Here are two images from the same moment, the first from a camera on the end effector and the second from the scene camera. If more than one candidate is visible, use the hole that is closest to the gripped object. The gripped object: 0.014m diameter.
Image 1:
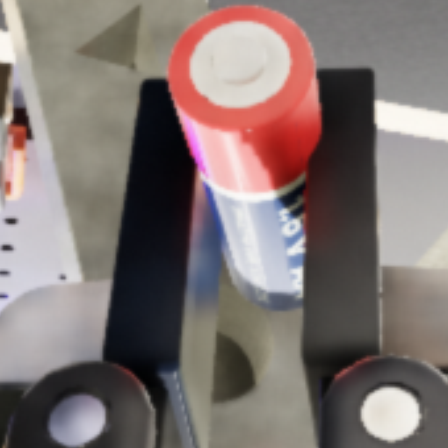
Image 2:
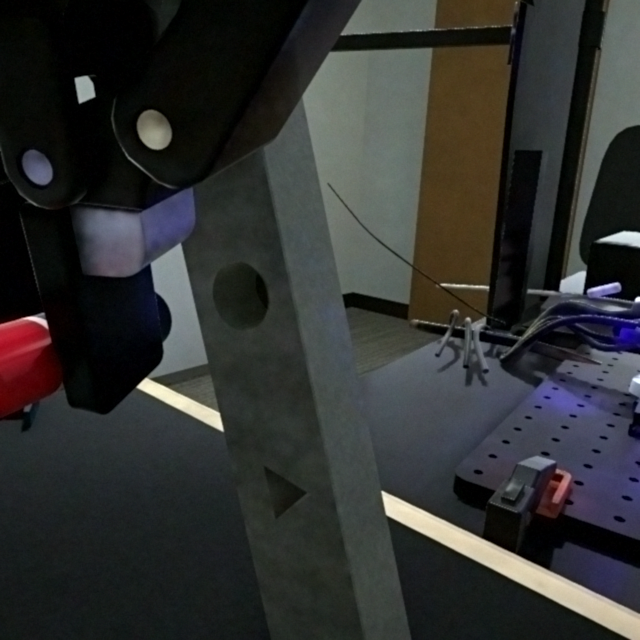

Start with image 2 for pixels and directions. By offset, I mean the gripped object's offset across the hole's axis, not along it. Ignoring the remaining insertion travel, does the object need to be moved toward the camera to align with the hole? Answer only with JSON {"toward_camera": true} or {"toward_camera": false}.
{"toward_camera": true}

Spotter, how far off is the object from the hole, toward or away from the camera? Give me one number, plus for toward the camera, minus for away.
-6.3 mm

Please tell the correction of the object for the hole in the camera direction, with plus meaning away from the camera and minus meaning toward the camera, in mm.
-6.3 mm

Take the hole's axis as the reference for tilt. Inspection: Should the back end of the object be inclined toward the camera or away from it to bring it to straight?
The back end should be inclined 13.8° away from the camera.

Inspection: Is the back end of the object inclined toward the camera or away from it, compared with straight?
The back end is inclined 13.8° toward the camera.

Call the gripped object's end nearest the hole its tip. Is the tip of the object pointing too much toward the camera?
No

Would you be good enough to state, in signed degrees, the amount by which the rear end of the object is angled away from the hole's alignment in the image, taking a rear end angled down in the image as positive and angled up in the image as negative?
+3.4°

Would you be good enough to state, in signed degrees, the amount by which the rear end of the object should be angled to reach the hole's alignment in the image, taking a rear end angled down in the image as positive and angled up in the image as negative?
-3.4°

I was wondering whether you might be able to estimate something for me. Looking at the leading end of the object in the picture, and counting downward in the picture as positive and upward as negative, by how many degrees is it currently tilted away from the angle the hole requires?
-3.4°
